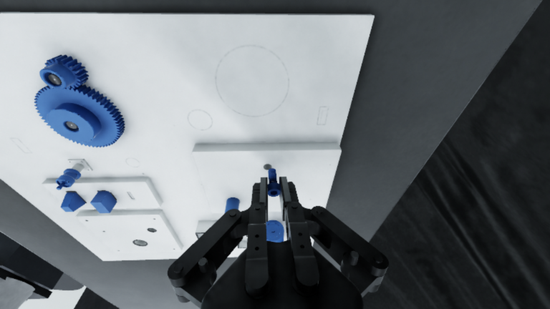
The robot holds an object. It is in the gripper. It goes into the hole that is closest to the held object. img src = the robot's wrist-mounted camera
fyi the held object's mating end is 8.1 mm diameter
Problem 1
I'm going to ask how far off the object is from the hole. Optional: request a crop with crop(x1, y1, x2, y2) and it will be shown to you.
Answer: crop(220, 130, 320, 230)
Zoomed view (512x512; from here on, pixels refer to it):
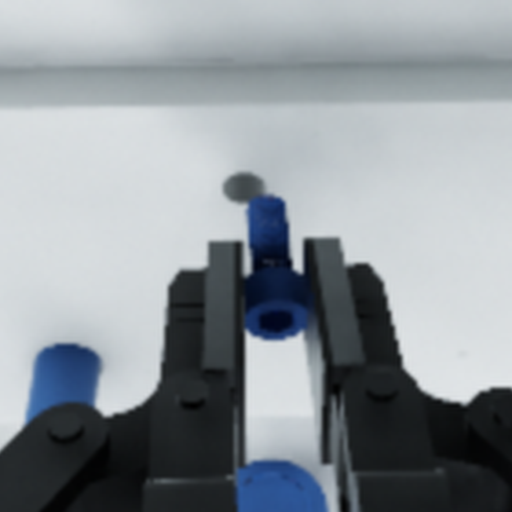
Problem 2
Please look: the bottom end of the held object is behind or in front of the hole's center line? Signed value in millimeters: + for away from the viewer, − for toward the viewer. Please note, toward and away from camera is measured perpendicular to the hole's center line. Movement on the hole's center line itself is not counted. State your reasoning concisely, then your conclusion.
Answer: Leading end at [265, 206], hole at [244, 188]
Gap along the axis ≈ 7.5 mm
Pushed straight in, it lands at [265, 180]
Its miss has a component of 7.9 px toward the viewer
Scale that way ≈ 3.45 px/mm
Offset = 7.9 / 3.45 = 2.3 mm
Answer: -2.3
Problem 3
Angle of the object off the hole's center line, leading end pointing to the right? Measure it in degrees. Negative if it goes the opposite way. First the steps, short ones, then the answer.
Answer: Leading end at [265, 206]
20 mm back along its center line: [273, 285]
If it were straight, that would be at [268, 282]
The difference has a component of 5.2 px to the right
At about 5.31 px/mm, that's 5.2 / 5.31 = 1.0 mm
Its tail end leans asin(1.0 / 20) = 3° that way, so its leading end points to the left
Answer: -3
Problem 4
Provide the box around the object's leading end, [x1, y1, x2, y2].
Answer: [245, 192, 286, 219]
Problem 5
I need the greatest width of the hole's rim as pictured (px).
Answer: 43 px
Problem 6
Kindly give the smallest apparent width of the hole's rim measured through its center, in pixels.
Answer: 31 px
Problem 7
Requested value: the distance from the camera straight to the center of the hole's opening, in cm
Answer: 22.5 cm
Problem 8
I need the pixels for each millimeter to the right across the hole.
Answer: 4.8
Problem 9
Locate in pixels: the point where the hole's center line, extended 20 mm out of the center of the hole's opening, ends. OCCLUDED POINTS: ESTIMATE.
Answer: [245, 261]
